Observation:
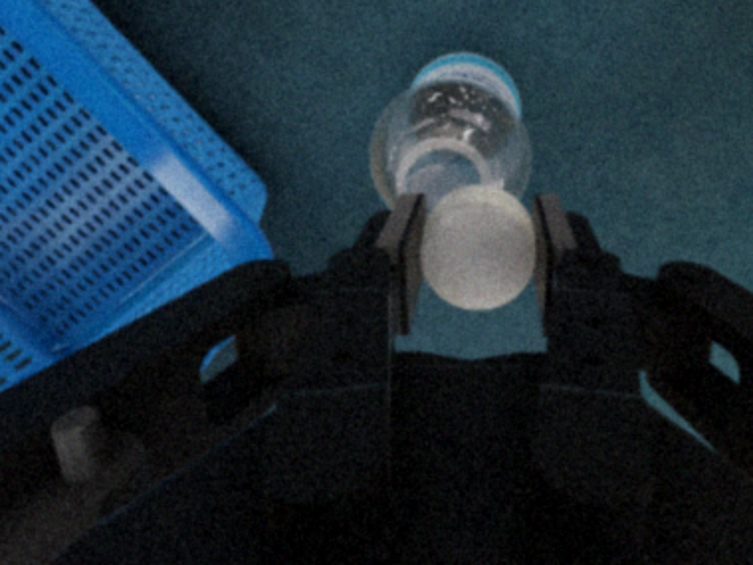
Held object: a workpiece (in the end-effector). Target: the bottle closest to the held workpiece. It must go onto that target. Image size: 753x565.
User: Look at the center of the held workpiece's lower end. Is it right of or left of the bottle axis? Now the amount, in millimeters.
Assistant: Right, 12.8 mm
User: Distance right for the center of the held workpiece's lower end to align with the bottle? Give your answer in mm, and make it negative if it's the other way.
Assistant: -12.8
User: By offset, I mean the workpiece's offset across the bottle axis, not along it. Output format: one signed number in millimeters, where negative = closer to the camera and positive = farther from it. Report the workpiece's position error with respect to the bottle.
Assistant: 4.3
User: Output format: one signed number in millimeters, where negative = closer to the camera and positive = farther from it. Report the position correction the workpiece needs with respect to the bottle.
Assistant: -4.3
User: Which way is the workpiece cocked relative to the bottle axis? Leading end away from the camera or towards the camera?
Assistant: Away
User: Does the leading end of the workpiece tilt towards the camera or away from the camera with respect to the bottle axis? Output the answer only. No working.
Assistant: Away
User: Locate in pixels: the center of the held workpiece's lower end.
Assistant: x=479, y=237
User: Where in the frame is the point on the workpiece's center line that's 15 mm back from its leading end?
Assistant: x=477, y=255
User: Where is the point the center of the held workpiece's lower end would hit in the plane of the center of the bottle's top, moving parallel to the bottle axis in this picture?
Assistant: x=480, y=223
